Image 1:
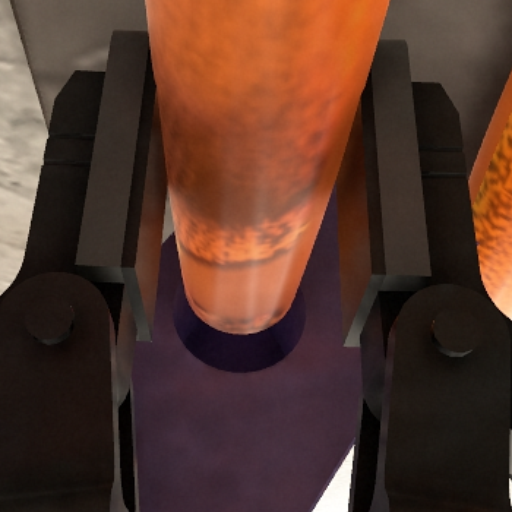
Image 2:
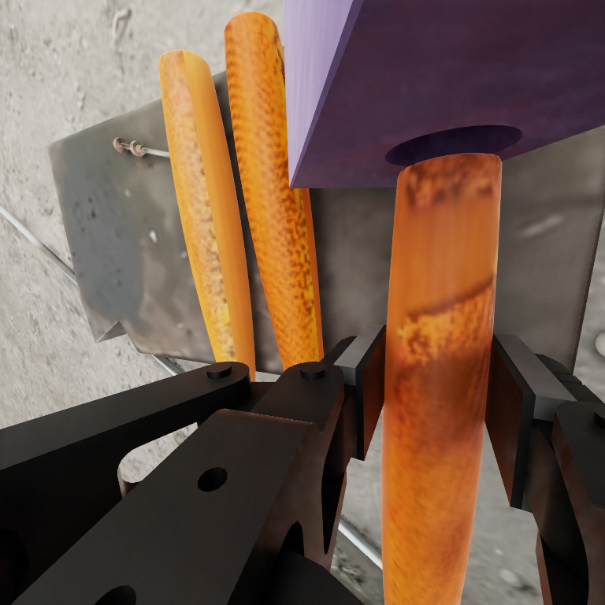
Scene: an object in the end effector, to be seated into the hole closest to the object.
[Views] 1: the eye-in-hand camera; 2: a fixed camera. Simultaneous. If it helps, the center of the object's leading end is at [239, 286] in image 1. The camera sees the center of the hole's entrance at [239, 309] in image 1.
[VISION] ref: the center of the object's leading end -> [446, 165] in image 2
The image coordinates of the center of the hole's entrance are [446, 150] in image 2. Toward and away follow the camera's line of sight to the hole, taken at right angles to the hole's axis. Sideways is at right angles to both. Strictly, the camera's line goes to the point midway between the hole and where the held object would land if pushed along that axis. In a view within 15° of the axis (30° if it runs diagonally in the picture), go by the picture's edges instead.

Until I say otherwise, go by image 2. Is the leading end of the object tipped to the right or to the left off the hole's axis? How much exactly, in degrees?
1 deg left
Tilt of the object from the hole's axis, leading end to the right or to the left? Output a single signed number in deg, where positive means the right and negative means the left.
-1
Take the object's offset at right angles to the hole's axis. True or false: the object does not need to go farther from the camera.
True
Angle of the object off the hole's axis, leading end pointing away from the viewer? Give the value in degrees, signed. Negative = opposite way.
0
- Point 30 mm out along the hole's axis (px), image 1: [249, 235]
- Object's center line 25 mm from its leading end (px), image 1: [245, 222]
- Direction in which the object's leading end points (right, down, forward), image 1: [-0.04, 0.45, 0.89]
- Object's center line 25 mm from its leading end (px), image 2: [439, 266]
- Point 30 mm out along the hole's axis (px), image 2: [436, 278]
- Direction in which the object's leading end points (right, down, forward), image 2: [-0.04, -0.98, -0.21]
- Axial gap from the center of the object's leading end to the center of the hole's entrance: 2.4 mm
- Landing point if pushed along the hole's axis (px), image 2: [447, 154]
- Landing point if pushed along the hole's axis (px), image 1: [239, 291]
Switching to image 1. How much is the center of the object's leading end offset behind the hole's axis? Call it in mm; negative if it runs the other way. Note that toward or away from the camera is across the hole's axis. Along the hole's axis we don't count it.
4.0
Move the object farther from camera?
No
